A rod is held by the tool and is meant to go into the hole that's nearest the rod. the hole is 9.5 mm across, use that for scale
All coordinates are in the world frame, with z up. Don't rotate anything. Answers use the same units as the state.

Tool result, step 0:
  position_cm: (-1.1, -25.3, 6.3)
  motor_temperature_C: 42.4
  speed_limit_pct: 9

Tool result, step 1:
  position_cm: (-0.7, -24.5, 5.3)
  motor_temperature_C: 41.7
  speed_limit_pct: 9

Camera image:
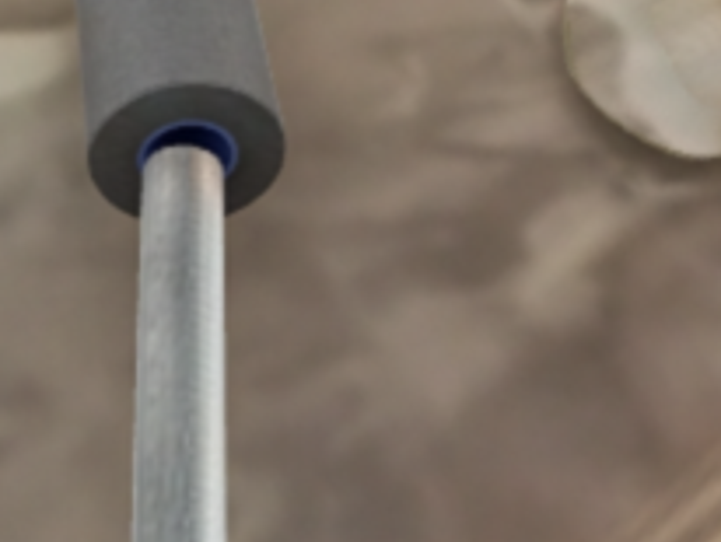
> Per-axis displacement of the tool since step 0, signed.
(0.4, 0.8, -1.0)
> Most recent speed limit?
9%
